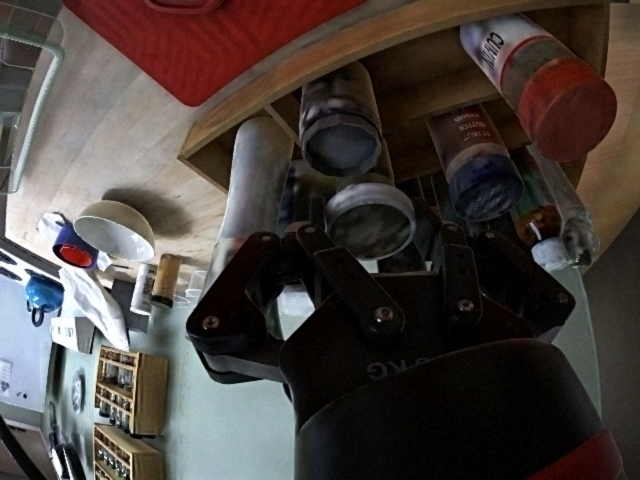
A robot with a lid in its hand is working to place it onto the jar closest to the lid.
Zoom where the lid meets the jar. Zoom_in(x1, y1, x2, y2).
zoom_in(290, 80, 500, 290)
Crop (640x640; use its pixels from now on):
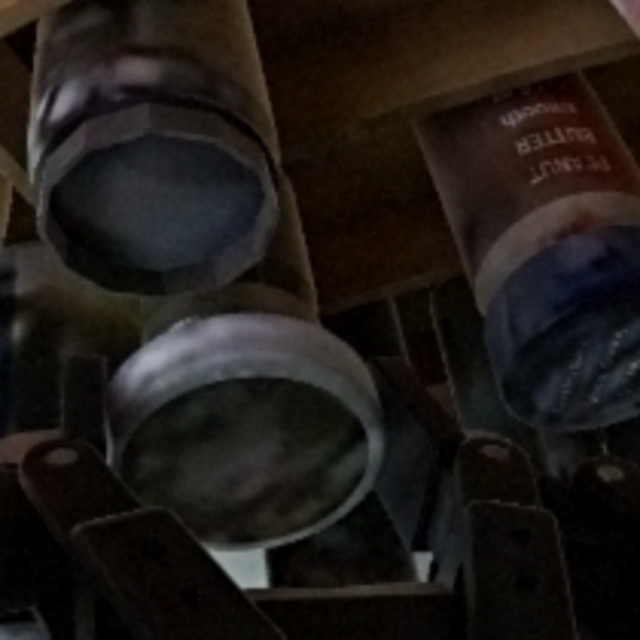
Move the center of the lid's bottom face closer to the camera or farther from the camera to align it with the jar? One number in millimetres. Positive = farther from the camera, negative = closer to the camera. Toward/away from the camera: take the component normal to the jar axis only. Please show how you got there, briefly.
Leading end at (238, 422), jar at (157, 223)
Gap along the axis ≈ 36.8 mm
Pushed straight on, it lands at (223, 279)
Its miss has a component of 61.1 px farther from the camera
Scale that way ≈ 3.3 px/mm
Offset = 61.1 / 3.3 = 18.5 mm
Final answer: -18.5
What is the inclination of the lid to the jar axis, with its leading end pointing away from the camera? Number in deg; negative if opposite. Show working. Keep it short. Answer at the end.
Leading end at (238, 422)
10 mm back along its center line: (243, 461)
If it were straight, that would be at (242, 467)
The difference has a component of 5.2 px closer to the camera
At about 2.67 px/mm, that's 5.2 / 2.67 = 1.9 mm
Its rear end leans asin(1.9 / 10) = 11° that way, so its leading end points farther from the camera
Final answer: 11
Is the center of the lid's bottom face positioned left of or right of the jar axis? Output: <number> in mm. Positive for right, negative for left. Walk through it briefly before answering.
Leading end at (238, 422), jar at (157, 223)
Gap along the axis ≈ 36.8 mm
Pushed straight on, it lands at (223, 279)
Its miss has a component of 59.9 px right
Scale that way ≈ 4.8 px/mm
Offset = 59.9 / 4.8 = 12.5 mm
Final answer: 12.5
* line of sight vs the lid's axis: 47°
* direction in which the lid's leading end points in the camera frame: [0.01, -0.77, 0.64]
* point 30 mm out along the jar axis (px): (164, 339)
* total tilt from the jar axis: 11°
